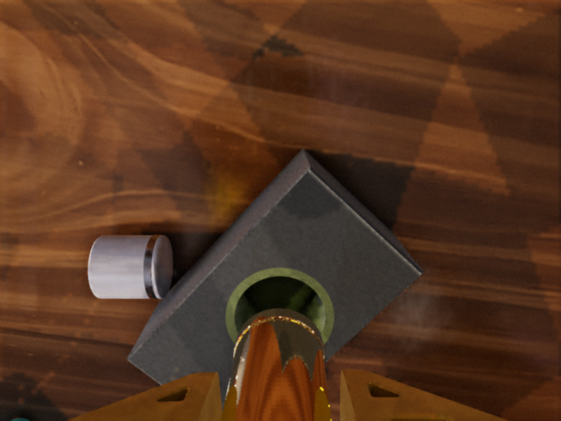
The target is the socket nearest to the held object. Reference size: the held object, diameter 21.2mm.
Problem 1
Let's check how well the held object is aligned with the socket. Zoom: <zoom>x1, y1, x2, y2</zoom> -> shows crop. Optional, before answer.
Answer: <zoom>130, 131, 420, 421</zoom>
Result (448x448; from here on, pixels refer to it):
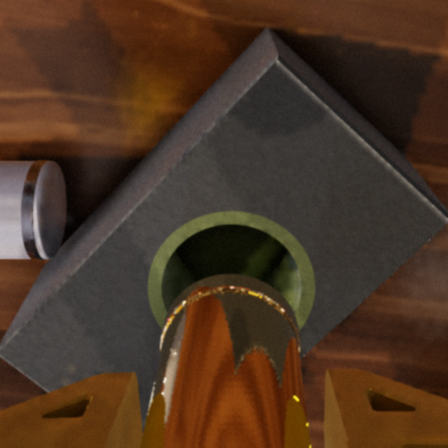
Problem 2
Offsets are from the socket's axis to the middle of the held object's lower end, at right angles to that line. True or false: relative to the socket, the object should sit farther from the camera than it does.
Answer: True
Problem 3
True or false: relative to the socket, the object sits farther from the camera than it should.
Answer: False
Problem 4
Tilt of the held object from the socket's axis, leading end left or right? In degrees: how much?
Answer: Right, 1°
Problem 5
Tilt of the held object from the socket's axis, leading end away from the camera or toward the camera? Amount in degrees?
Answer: Away, 1°
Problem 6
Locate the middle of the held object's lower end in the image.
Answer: (230, 335)
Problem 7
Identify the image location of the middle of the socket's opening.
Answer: (231, 289)
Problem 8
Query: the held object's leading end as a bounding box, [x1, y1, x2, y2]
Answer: [163, 274, 298, 394]
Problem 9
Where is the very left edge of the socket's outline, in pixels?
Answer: (161, 289)
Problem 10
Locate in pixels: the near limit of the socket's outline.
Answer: (231, 224)
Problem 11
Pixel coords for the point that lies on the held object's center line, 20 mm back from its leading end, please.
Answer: (228, 421)
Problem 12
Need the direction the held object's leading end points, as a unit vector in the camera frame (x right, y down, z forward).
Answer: [0.01, -0.25, 0.97]
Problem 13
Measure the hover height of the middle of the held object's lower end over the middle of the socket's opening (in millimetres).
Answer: 21 mm
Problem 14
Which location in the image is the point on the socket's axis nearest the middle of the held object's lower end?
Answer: (231, 355)
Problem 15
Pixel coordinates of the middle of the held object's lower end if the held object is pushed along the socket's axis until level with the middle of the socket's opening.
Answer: (230, 272)
